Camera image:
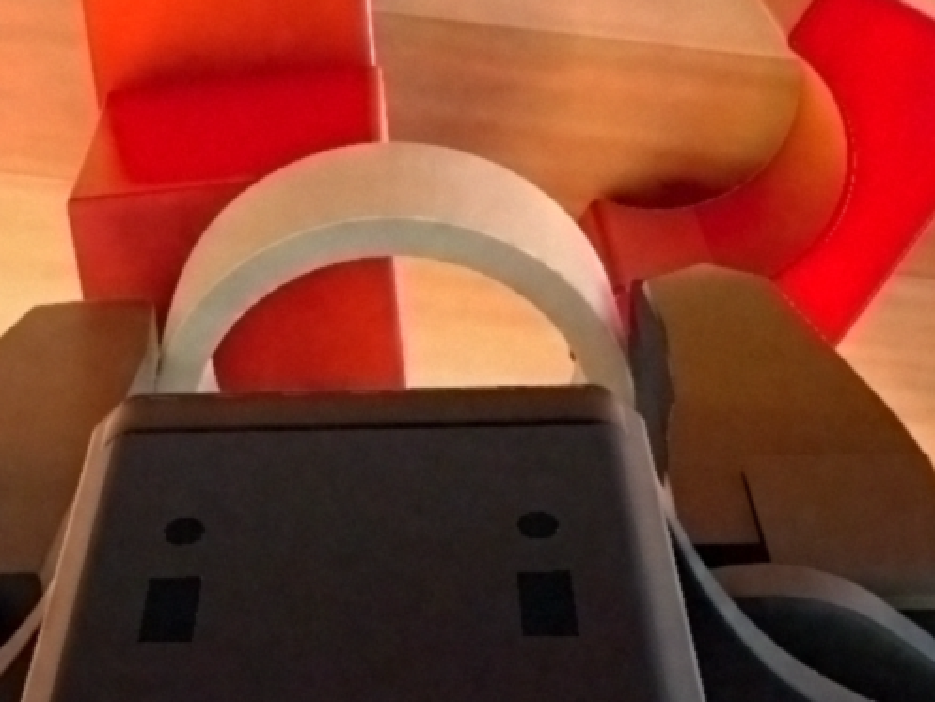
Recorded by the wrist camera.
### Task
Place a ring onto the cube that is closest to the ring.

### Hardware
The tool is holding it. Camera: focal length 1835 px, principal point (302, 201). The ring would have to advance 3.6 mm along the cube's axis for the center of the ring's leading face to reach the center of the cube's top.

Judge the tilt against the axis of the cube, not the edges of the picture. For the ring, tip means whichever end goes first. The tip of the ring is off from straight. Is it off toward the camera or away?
toward
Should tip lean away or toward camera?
away
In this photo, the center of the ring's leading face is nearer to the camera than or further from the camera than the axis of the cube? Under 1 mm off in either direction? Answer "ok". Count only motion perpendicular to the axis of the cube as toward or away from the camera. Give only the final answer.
Nearer
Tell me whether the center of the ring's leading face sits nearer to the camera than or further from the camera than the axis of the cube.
Nearer
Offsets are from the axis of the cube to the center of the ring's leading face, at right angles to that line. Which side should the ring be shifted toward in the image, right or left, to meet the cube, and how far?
Left, 13.9 mm
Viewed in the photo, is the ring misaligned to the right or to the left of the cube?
Right
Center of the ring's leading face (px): (392, 345)
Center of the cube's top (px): (242, 330)
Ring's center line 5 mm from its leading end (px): (392, 373)
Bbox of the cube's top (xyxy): [61, 170, 413, 477]
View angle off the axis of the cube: 28 deg
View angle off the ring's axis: 30 deg
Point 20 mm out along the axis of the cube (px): (226, 441)
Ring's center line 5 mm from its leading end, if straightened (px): (393, 371)
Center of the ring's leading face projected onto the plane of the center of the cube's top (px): (392, 327)
